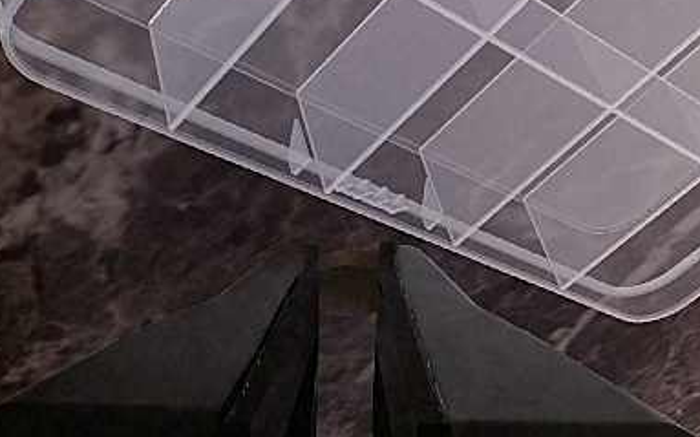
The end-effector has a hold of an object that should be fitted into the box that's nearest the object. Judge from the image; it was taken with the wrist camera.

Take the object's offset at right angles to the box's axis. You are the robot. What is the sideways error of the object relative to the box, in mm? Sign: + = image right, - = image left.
-20.3 mm

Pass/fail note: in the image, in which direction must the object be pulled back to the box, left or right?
Right

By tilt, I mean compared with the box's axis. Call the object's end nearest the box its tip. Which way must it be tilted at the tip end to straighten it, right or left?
left

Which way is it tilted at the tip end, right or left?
right

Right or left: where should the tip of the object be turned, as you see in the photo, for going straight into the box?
left

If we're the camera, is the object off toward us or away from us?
away from us

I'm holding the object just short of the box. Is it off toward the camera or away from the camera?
It's off away from the camera.
